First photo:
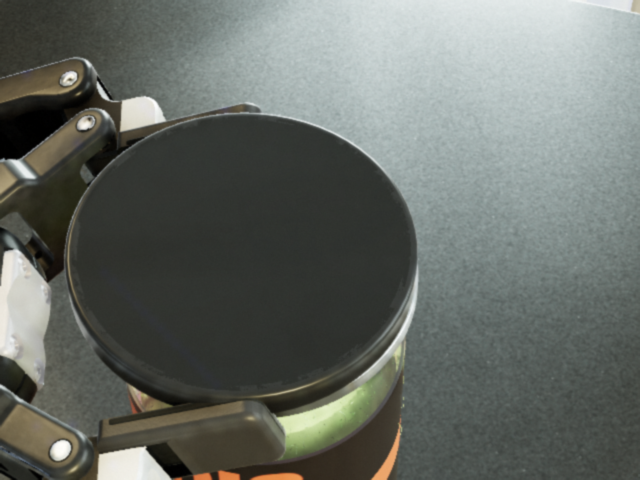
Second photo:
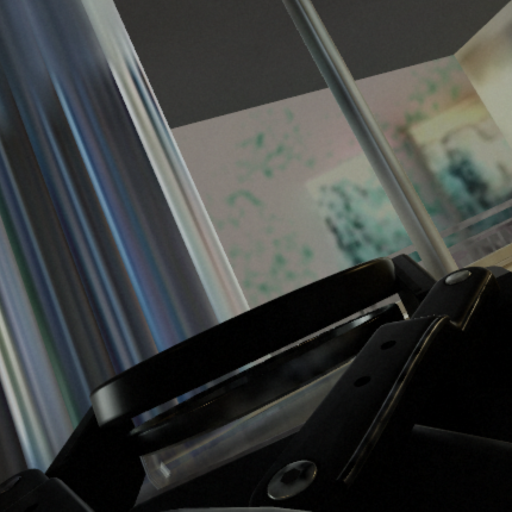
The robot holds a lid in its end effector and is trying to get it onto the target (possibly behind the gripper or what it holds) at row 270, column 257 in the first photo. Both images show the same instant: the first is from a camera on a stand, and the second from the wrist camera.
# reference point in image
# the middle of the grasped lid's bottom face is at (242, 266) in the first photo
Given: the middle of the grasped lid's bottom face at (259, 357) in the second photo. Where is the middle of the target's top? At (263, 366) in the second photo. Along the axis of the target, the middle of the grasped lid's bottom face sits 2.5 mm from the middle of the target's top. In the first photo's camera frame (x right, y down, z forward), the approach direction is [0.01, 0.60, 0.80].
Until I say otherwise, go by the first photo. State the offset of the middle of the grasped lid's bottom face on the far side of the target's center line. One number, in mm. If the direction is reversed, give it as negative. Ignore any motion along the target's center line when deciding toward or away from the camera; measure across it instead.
-0.4
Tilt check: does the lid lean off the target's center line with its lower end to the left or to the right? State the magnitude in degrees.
1° left
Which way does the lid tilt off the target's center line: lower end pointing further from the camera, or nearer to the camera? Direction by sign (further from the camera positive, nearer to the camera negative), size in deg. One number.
1
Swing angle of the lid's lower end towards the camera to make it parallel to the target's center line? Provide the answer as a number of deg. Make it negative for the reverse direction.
1
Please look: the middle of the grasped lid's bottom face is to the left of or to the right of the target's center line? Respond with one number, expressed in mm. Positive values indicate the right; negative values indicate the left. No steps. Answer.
-3.5
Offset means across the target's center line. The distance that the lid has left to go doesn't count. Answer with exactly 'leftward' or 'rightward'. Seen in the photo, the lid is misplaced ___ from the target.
leftward
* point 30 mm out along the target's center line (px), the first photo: (252, 191)
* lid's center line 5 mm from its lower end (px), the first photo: (242, 254)
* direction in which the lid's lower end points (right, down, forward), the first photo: [-0.01, 0.59, 0.81]
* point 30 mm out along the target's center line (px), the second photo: (216, 260)
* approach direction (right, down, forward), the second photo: [0.42, 0.87, -0.25]
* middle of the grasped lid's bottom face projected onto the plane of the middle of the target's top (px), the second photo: (263, 366)
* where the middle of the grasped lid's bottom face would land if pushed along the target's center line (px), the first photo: (243, 272)
